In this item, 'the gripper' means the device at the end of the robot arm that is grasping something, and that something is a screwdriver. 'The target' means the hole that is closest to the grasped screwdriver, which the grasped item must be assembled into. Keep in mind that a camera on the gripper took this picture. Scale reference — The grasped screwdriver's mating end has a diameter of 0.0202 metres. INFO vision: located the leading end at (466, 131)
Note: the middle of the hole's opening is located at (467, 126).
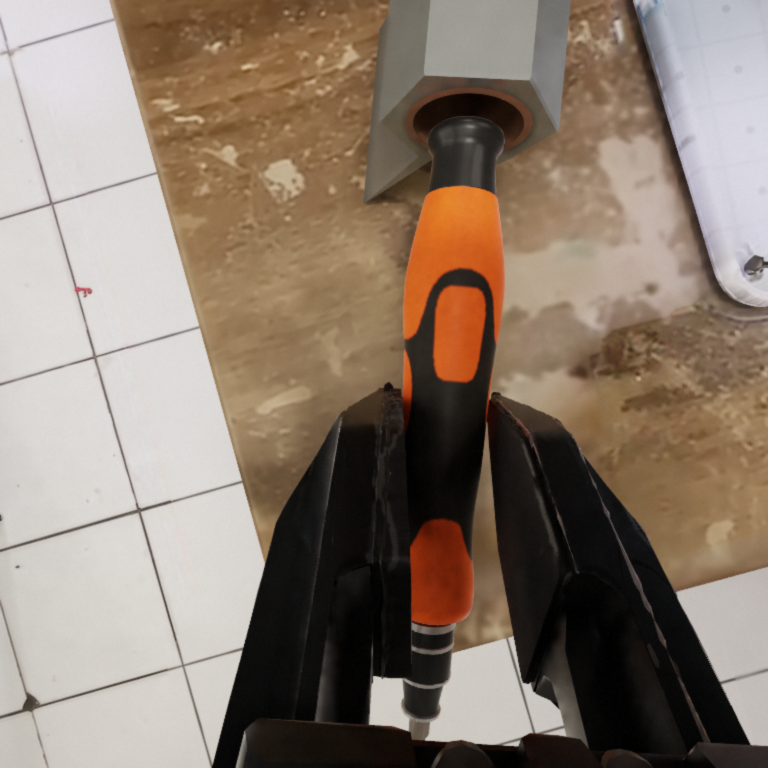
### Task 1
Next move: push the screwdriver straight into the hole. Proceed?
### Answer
Yes. It's lined up and straight, so guide it straight in.
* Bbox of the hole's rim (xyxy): [412, 93, 524, 153]
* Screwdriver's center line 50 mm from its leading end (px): (447, 374)
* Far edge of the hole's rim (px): (464, 153)
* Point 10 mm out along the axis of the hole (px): (462, 174)
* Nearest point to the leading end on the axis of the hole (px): (466, 133)
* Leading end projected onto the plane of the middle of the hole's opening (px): (467, 124)
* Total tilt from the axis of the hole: 1 degree
